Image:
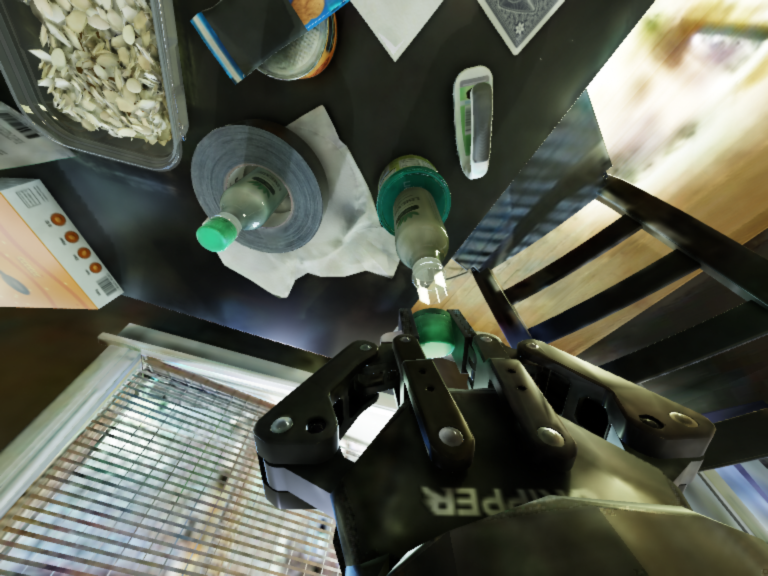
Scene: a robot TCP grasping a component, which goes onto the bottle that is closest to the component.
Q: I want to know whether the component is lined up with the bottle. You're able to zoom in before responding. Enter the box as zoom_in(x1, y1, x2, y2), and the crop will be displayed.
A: zoom_in(370, 260, 480, 370)
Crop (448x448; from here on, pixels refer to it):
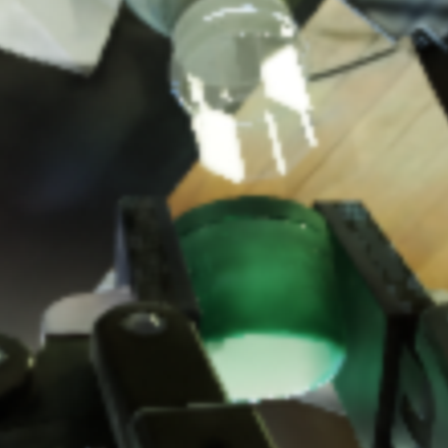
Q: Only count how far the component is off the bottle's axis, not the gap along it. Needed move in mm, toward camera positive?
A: -2.4 mm
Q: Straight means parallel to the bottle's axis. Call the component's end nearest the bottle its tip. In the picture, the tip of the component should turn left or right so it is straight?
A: left
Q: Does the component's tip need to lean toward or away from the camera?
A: It needs to lean away from the camera.
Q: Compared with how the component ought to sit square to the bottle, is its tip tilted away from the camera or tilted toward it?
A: Toward it
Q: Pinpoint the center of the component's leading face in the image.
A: (242, 239)
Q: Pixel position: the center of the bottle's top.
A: (255, 137)
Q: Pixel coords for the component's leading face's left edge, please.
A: (159, 249)
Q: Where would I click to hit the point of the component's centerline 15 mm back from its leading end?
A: (253, 331)
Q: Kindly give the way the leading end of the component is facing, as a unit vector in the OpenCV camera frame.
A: [0.00, -0.80, 0.60]
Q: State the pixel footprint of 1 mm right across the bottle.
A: 6.0
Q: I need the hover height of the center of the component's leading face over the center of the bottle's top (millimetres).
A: 25.2
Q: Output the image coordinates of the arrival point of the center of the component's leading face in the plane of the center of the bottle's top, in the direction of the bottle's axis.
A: (223, 133)
